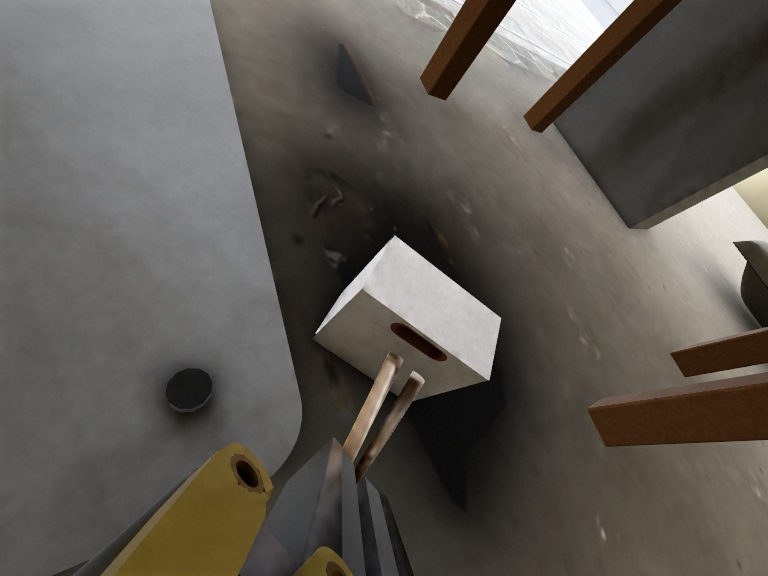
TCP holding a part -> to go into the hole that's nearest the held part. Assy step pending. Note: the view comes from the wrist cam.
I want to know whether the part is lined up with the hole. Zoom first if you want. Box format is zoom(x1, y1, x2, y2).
zoom(290, 260, 540, 510)
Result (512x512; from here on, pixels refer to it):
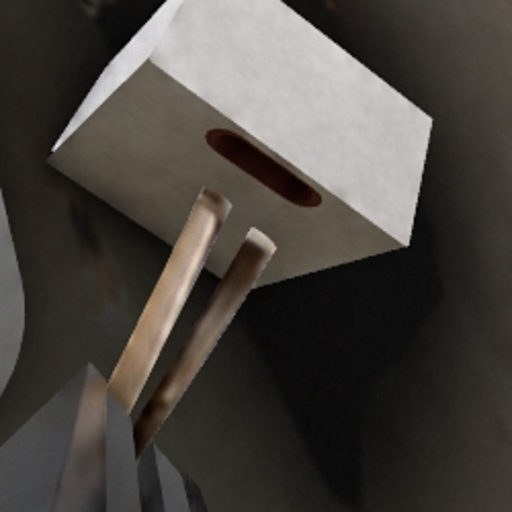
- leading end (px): (241, 214)
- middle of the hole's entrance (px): (263, 169)
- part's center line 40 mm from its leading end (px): (150, 381)
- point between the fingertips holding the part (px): (98, 480)
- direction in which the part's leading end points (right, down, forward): [0.48, -0.65, 0.59]
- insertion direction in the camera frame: [0.37, -0.69, 0.62]
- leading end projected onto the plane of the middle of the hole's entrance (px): (258, 171)
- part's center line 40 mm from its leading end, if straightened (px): (172, 392)

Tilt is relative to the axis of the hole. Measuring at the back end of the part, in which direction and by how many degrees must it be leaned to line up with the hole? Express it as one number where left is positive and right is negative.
-7°

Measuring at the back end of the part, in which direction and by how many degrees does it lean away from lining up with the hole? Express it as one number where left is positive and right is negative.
+7°

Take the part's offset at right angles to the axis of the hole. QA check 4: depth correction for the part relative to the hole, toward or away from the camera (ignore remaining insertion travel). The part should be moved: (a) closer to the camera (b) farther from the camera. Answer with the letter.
a

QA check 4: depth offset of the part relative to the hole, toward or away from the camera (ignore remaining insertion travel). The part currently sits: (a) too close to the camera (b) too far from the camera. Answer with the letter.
b
